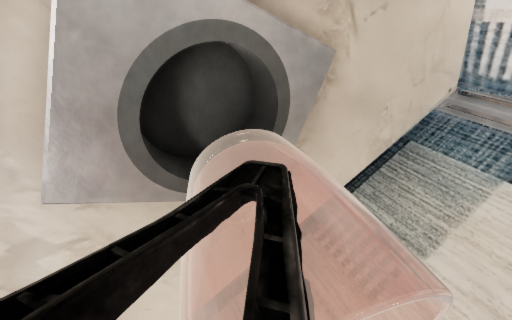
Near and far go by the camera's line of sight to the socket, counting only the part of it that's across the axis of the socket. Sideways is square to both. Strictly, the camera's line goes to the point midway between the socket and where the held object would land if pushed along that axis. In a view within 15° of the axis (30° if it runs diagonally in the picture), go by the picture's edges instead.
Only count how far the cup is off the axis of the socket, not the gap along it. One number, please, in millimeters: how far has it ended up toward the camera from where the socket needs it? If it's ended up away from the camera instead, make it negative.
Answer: -31.9 mm

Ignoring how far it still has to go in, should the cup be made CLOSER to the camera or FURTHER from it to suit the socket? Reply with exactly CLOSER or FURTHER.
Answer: CLOSER

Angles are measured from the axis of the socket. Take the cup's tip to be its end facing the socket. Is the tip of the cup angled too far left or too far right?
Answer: Too far right

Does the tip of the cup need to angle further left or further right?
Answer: Further left

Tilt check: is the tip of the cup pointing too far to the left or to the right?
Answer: right
